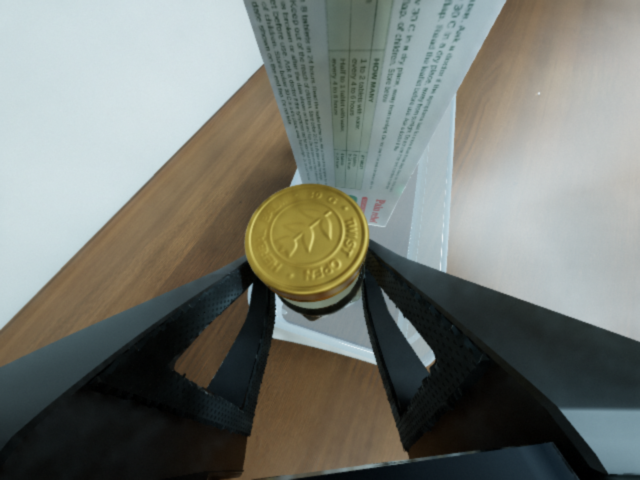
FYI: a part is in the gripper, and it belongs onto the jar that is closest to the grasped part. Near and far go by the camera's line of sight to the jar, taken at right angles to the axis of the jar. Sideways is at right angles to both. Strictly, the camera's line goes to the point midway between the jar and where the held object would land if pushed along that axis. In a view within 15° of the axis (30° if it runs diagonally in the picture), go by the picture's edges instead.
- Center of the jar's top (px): (313, 258)
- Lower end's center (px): (309, 244)
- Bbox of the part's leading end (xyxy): [253, 199, 366, 302]
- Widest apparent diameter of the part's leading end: 113 px
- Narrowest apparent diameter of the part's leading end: 102 px
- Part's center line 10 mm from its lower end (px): (305, 230)
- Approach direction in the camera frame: [0.09, 0.37, 0.92]
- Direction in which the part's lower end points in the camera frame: [0.06, 0.44, 0.90]
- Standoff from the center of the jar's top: 5.0 mm
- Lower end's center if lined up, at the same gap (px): (311, 254)
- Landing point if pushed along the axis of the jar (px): (311, 248)
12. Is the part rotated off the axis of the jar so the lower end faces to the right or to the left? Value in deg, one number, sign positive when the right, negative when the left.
-3
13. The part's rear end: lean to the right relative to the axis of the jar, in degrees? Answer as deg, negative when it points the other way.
3
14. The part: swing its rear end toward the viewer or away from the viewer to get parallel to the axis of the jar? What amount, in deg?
Toward, 3 degrees
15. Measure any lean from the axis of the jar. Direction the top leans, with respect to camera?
Away from the camera.
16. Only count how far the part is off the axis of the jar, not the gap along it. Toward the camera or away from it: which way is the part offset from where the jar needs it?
Away
